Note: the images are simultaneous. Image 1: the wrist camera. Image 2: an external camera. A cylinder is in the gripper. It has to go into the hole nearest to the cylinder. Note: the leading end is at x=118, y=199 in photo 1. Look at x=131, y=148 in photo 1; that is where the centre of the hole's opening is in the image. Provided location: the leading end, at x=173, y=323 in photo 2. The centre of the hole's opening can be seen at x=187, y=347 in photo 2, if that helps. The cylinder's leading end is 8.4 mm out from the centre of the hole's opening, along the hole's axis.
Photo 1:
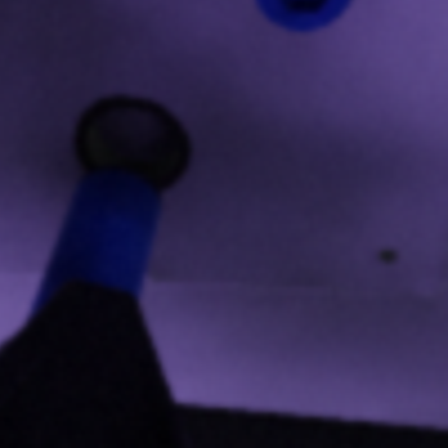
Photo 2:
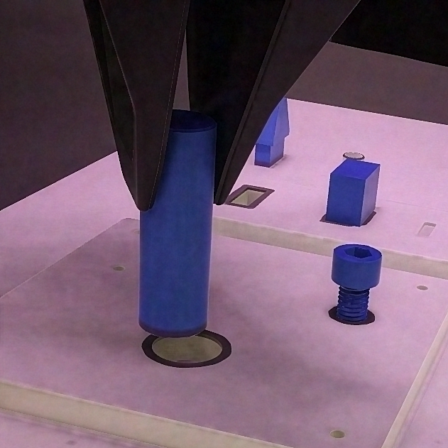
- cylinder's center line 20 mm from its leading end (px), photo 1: x=95, y=272
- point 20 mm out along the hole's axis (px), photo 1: x=108, y=213
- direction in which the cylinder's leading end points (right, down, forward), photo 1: [0.25, -0.63, 0.74]
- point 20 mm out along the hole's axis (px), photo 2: x=189, y=271
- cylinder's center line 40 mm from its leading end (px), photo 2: x=178, y=161
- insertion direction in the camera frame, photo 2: [-0.10, 0.89, 0.45]
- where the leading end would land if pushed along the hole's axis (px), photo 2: x=172, y=355
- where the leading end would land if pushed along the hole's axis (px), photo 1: x=127, y=172
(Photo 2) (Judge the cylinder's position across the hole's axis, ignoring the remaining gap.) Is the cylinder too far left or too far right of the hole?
left
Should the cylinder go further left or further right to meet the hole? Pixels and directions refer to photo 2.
right
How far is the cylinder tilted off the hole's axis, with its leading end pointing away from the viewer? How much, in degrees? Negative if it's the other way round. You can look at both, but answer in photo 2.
1
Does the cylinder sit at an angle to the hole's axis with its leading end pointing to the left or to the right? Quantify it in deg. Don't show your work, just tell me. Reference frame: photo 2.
left, 1°
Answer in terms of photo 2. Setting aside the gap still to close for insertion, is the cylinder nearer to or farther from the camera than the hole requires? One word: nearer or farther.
nearer
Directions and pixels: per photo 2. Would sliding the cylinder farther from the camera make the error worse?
No
